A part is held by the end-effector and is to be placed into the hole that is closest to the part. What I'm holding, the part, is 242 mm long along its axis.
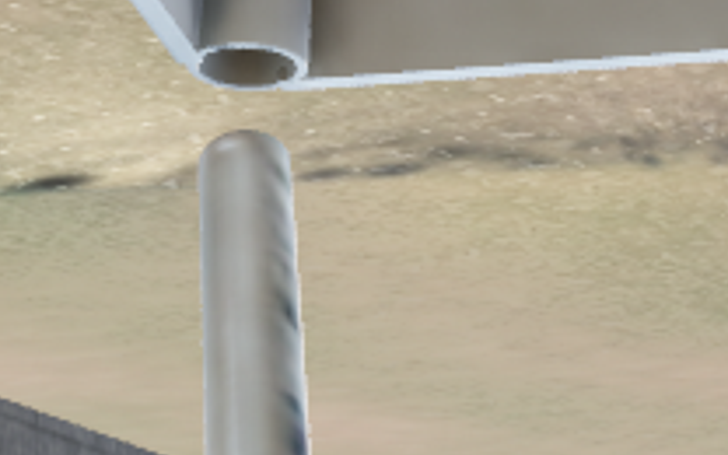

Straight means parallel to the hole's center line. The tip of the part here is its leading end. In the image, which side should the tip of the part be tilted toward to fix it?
Right
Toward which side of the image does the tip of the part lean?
Left
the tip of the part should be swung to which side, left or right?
right
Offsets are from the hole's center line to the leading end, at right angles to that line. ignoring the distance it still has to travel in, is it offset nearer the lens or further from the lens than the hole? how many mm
further from the lens, 13 mm
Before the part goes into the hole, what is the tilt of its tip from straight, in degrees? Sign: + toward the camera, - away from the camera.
-27°
